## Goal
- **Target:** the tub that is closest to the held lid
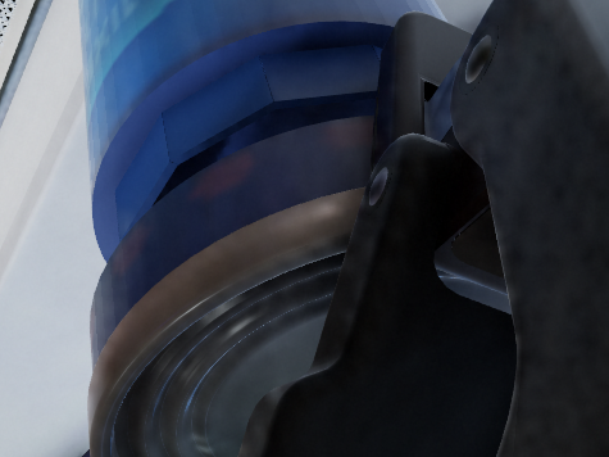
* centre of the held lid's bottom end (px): (336, 307)
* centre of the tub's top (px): (320, 253)
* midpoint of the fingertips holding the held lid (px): (343, 215)
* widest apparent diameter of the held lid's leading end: 491 px
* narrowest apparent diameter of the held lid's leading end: 303 px
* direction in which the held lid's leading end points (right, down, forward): [-0.21, -0.67, 0.71]
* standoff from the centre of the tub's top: 13.7 mm
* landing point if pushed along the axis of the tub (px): (315, 242)
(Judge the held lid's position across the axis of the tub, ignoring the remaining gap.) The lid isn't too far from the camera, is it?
No, it isn't.
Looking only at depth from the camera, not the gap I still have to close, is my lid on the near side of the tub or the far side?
It's on the near side.
